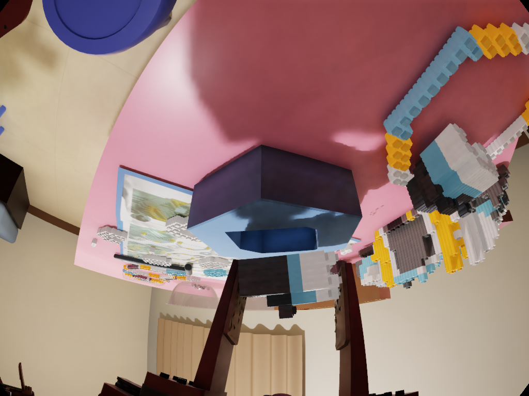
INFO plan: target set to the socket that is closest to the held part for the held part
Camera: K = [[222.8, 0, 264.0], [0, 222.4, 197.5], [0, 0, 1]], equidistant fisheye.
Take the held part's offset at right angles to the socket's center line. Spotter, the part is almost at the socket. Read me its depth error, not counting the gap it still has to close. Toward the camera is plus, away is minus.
+2.7 mm

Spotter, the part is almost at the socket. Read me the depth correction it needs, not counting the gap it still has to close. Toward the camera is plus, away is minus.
-2.7 mm

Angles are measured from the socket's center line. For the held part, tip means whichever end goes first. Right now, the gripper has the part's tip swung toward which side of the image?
Left

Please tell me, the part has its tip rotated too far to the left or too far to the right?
Too far to the left.

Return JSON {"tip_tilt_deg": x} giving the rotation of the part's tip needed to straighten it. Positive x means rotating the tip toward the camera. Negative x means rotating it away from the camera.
{"tip_tilt_deg": -3}

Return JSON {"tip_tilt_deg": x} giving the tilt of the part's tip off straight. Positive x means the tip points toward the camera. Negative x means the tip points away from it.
{"tip_tilt_deg": 3}

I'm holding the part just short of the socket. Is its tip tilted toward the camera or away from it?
Toward the camera.

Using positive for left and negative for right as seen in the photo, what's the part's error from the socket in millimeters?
-7.3 mm

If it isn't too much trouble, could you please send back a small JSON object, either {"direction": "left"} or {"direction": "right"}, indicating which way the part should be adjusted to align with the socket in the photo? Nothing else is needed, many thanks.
{"direction": "left"}

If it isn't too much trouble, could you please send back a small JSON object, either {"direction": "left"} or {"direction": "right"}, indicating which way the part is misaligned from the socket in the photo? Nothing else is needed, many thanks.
{"direction": "right"}
